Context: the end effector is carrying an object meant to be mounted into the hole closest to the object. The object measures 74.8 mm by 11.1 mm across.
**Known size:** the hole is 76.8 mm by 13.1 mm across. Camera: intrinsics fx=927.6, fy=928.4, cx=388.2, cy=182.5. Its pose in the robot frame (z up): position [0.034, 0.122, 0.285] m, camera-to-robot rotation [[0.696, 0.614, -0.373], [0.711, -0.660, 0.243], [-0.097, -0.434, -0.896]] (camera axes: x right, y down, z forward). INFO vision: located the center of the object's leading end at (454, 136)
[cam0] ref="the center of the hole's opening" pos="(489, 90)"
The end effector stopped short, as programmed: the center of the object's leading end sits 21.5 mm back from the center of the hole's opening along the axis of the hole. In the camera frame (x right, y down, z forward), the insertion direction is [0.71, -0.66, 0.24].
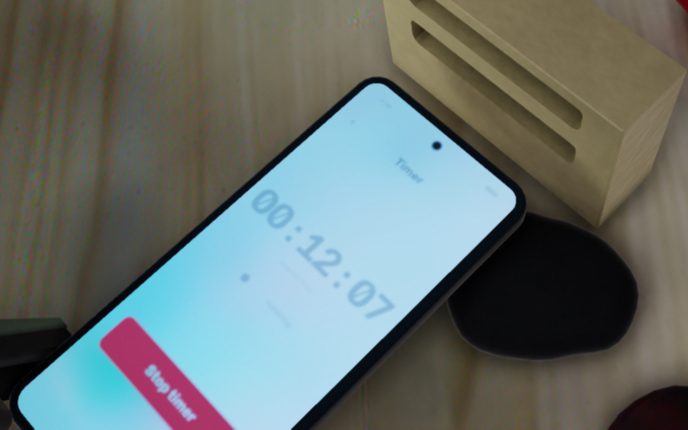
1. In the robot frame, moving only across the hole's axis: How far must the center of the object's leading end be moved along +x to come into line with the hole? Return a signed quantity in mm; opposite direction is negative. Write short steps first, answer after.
Move down in the image ≈ -3.4 mm, along [0.93, 0.00, -0.38]
Move farther from the camera ≈ 1.2 mm, along [-0.38, 0.00, -0.93]
x: -3.4 × 0.93 + 1.2 × -0.38 = -3.6 mm
So: -3.6
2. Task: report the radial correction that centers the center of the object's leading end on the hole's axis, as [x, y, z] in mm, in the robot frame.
[-3.6, 0.0, 0.2]
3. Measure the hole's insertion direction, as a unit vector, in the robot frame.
[0.00, 1.00, 0.00]
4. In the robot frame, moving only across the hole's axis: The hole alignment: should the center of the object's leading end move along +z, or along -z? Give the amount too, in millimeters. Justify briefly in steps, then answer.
Move down in the image ≈ -3.4 mm, along [0.93, 0.00, -0.38]
Move farther from the camera ≈ 1.2 mm, along [-0.38, 0.00, -0.93]
z: -3.4 × -0.38 + 1.2 × -0.93 = 0.2 mm
So: +z, 0.2 mm
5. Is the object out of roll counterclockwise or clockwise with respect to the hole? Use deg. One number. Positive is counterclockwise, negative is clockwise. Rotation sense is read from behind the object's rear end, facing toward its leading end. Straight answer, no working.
-1
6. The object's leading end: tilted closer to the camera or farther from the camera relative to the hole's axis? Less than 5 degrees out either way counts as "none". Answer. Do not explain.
none
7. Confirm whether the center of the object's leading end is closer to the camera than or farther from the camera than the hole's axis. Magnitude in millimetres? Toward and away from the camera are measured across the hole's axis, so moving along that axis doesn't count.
Closer, 1.2 mm
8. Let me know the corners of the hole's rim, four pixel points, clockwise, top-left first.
(410, 18), (576, 148), (573, 166), (413, 39)
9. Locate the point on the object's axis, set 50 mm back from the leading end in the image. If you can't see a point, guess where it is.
(349, 235)
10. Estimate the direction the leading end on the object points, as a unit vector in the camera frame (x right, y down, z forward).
[0.71, -0.66, 0.27]
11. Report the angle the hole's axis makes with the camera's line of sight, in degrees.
68 degrees
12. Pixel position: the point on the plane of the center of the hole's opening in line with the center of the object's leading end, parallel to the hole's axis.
(497, 96)
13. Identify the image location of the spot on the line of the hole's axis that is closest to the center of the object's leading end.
(446, 130)
